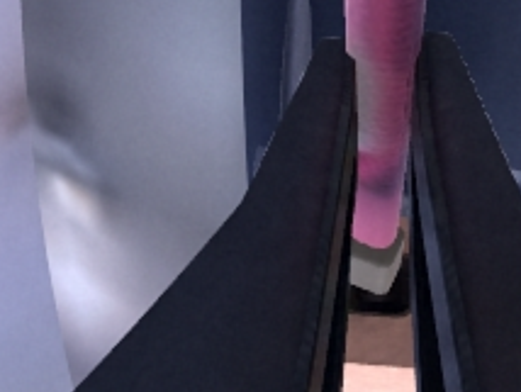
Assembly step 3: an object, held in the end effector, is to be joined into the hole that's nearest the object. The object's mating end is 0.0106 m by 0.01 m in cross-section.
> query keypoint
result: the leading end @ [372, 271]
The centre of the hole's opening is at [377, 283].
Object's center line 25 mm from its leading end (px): [374, 235]
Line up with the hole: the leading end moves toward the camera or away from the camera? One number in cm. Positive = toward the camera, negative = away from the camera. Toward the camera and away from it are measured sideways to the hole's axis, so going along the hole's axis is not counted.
-0.01
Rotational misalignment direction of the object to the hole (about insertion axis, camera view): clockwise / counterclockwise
clockwise
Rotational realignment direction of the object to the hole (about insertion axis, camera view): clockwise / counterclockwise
counterclockwise
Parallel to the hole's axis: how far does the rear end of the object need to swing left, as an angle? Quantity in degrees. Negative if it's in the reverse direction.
2.5
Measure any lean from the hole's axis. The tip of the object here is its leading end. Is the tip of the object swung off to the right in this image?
No.
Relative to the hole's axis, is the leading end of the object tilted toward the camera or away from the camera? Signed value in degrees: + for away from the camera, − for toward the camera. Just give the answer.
5.0
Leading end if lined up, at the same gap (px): [375, 270]
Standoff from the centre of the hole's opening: 0.81 cm
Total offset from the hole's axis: 0.06 cm
